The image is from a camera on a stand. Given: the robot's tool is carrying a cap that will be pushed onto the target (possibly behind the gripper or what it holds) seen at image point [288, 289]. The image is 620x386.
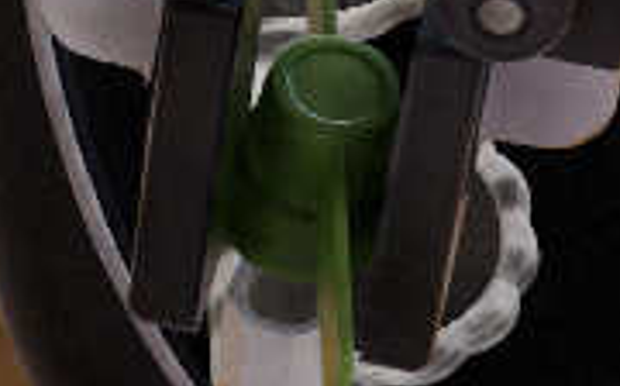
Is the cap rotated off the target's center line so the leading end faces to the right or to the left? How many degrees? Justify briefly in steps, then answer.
Leading end at (303, 211)
20 mm back along its center line: (338, 84)
If it were straight, that would be at (319, 63)
The difference has a component of 20.6 px to the right
At about 10.58 px/mm, that's 20.6 / 10.58 = 1.9 mm
Its upper end leans asin(1.9 / 20) = 5° that way, so its leading end points to the left
So: Left, 5°
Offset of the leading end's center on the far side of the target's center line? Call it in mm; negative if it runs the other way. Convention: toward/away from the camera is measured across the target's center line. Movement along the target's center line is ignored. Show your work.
Leading end at (303, 211), target at (288, 289)
Gap along the axis ≈ 10.8 mm
Pushed straight on, it lands at (295, 287)
Its miss has a component of 2.8 px further from the camera
Scale that way ≈ 7.2 px/mm
Offset = 2.8 / 7.2 = 0.4 mm
So: 0.4
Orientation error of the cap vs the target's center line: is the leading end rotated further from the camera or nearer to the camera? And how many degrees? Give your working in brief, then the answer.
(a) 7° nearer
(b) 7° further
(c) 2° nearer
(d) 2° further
If it were straight, the cap would be seen about 45° from end-on
It's seen about 38° from end-on
Its upper end leans 45 - 38 = 7° nearer to the camera, so its leading end points further from the camera
So: b
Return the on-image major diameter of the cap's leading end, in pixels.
185 px
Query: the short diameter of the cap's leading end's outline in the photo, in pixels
144 px
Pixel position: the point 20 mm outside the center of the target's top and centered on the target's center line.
(303, 146)
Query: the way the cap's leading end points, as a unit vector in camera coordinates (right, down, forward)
[-0.18, 0.59, 0.79]
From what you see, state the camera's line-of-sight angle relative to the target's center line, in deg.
44°
